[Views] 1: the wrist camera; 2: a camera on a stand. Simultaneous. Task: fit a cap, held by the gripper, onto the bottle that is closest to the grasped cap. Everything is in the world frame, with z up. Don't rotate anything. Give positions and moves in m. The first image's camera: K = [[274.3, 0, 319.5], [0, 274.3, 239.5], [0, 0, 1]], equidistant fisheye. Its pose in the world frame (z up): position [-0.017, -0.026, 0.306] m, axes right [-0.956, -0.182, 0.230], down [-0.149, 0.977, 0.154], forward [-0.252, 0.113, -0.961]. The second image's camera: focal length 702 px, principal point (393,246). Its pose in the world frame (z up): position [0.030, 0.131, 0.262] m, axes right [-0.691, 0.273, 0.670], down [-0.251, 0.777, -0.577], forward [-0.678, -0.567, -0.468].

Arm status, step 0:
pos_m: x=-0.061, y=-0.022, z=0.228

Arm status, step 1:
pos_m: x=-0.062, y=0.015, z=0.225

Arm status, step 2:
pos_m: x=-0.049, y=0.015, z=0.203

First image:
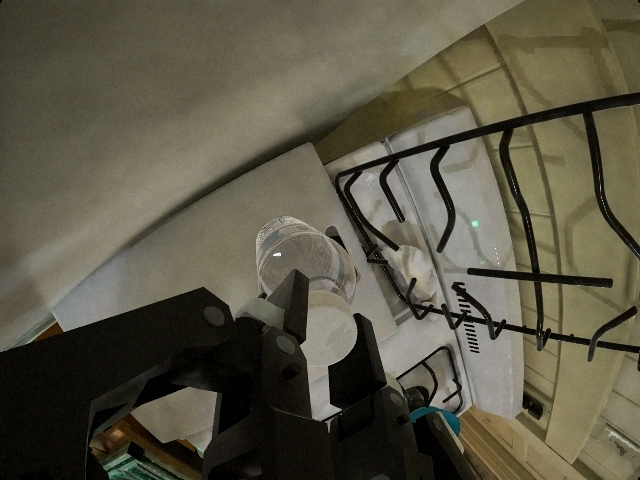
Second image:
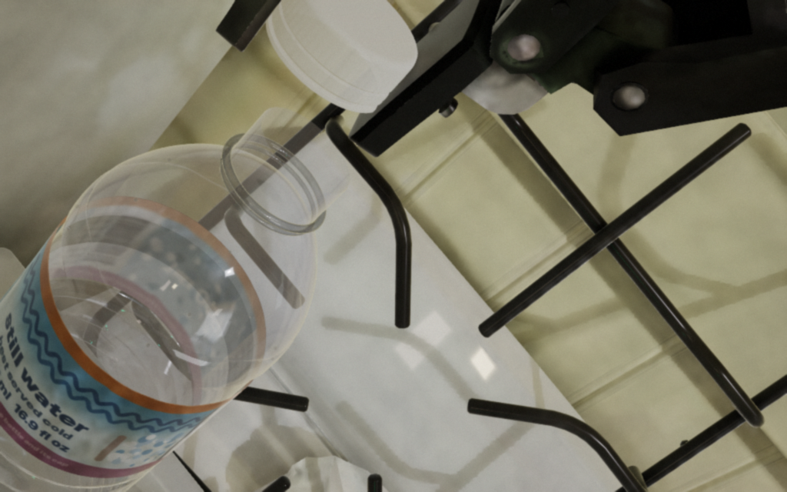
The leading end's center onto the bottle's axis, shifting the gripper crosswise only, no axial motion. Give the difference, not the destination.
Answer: x=-0.010, y=0.003, z=0.000
